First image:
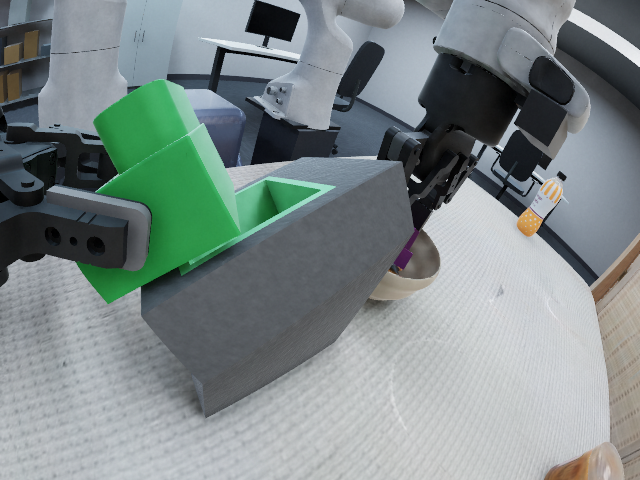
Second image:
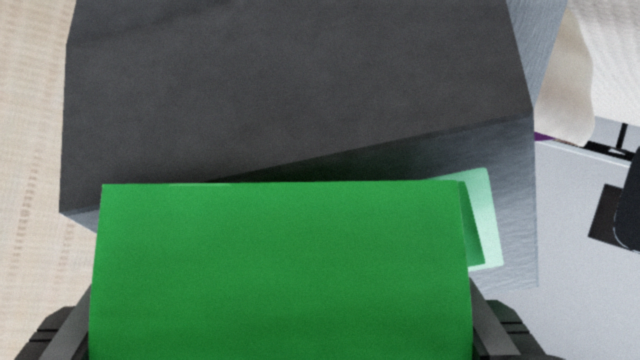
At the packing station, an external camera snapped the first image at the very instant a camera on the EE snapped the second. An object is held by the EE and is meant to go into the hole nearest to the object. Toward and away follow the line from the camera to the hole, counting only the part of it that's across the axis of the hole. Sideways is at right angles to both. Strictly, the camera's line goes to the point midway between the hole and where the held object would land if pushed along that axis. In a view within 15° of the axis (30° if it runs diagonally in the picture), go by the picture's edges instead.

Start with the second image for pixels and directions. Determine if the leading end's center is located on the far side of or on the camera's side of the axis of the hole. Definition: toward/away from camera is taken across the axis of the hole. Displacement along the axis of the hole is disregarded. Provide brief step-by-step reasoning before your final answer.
The second image: leading end at (283, 248), hole at (349, 252)
The first image: leading end at (175, 234), hole at (236, 211)
Let g be the gap along the axis, d the offset away from the second image's camera, and s the offset to the right in the second image
s ≈ -15.1 mm
In the second image it looks -2.6 mm out along the axis: 0.95 g + 0.31 d + 0.01 s = -2.6
In the first image it looks -29.7 mm across the axis (right is positive): 1.0 d + 0.04 s = -29.7
Solving: g = 6.9 mm, d = -29.1 mm
Final answer: camera's side
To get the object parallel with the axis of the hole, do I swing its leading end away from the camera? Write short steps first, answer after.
If it were straight, the object would be seen about 71° from end-on
It's seen about 68° from end-on
Its back end leans 71 - 68 = 3° towards the camera, so its leading end points away from the camera
Final answer: no
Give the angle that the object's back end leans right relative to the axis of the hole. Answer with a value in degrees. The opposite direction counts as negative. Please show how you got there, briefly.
Leading end at (283, 248)
20 mm back along its center line: (283, 341)
If it were straight, that would be at (291, 341)
The difference has a component of 7.4 px left
At about 4.97 px/mm, that's 7.4 / 4.97 = 1.5 mm
Its back end leans asin(1.5 / 20) = 4° that way, so its leading end points right
Final answer: -4
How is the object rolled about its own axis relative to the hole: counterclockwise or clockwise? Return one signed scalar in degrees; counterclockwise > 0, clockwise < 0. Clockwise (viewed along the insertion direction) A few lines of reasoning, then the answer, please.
Across its leading end, its midline runs from (133, 250) to (430, 246)
Matched to the hole, that would run from (148, 265) to (430, 228)
So it's rolled about 18° clockwise
Final answer: -18
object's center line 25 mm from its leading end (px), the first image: (147, 187)
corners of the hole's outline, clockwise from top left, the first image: (174, 228), (265, 179), (322, 189), (190, 265)
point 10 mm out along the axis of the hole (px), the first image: (228, 193)
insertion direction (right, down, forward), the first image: [0.29, 0.83, 0.47]
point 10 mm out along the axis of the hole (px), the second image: (354, 290)
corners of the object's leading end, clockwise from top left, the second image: (98, 183), (458, 179), (410, 292), (158, 296)
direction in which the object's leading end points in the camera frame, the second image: [-0.03, -0.89, 0.45]
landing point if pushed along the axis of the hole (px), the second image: (280, 217)
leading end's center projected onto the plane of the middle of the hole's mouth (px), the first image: (183, 247)
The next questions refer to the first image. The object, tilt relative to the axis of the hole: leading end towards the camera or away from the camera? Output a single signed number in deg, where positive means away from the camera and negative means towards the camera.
4
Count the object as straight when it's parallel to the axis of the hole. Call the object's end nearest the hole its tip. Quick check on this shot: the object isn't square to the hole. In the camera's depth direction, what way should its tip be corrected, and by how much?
Toward the camera, 4°
